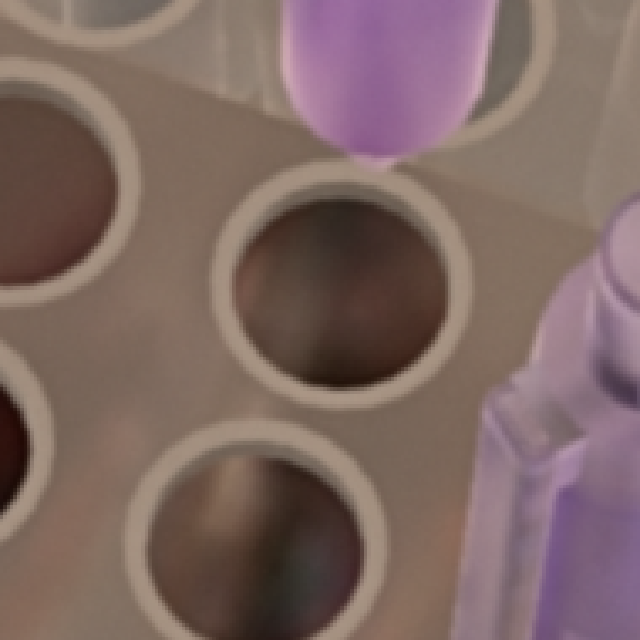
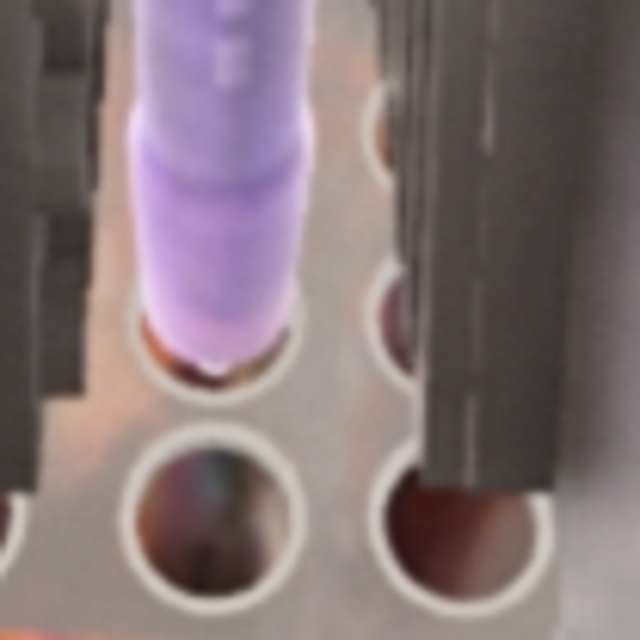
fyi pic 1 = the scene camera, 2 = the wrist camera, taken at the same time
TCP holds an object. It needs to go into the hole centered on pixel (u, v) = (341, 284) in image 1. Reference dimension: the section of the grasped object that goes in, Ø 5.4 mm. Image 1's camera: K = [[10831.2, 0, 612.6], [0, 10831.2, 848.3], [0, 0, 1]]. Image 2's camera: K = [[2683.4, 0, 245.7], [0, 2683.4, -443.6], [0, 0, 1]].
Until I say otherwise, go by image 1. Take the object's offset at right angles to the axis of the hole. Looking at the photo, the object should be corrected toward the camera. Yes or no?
Yes
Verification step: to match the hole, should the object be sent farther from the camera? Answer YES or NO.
NO
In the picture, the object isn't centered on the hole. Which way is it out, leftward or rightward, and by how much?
Rightward, 1.2 mm
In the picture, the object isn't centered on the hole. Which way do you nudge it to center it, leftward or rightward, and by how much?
Leftward, 1.2 mm
